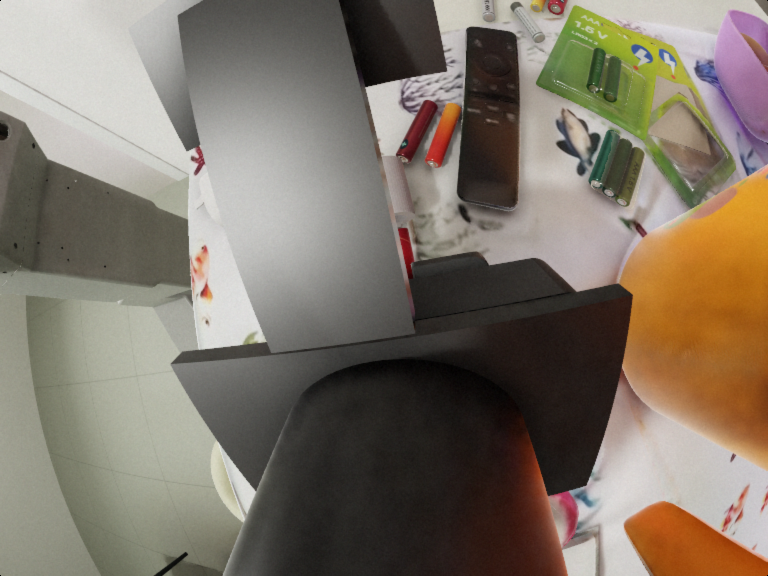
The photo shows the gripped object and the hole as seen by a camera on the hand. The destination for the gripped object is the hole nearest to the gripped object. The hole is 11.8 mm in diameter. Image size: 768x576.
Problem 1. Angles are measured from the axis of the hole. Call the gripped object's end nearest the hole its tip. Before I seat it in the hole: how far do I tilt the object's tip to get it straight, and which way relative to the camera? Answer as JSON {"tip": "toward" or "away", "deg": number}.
{"tip": "away", "deg": 9}
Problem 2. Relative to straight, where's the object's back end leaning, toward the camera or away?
It's leaning away from the camera.
